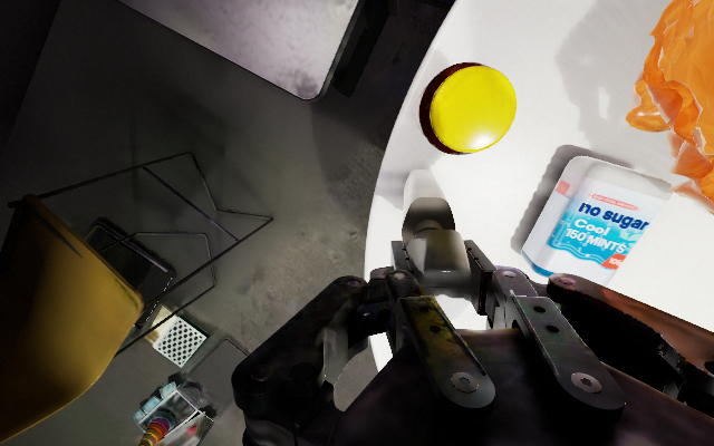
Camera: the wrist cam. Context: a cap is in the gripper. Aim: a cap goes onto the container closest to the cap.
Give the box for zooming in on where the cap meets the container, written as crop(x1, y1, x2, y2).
crop(360, 200, 510, 350)
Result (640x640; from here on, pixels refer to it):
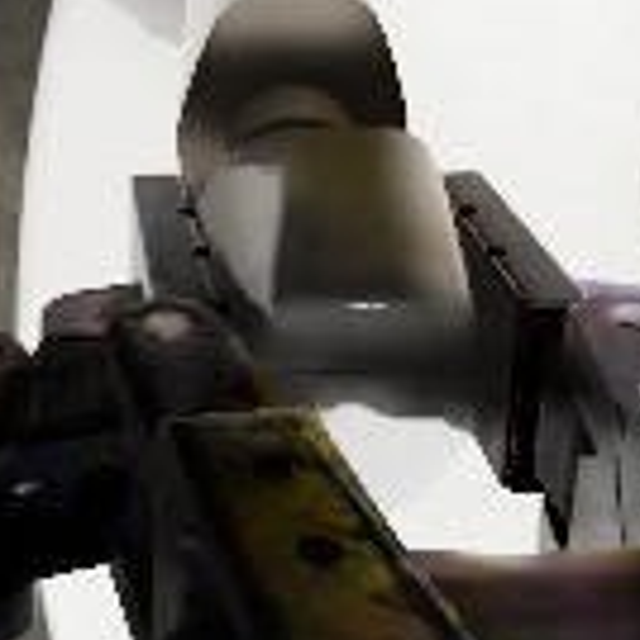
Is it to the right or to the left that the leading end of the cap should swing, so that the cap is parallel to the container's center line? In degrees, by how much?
1° right
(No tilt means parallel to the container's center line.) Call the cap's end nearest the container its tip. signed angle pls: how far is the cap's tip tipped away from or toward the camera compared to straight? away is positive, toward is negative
-27°
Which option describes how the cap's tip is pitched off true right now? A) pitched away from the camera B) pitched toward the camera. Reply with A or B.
B
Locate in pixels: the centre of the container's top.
(299, 179)
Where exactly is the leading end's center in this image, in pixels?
(311, 255)
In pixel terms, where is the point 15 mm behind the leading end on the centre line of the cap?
(333, 361)
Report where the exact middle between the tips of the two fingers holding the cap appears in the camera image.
(297, 248)
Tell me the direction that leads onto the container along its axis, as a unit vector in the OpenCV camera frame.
[0.14, -0.34, 0.93]
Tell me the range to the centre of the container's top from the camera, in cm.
18.1 cm
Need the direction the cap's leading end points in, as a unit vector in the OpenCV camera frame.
[0.01, -0.71, 0.70]
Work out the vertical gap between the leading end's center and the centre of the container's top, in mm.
18.6
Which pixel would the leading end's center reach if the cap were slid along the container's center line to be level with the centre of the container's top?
(299, 193)
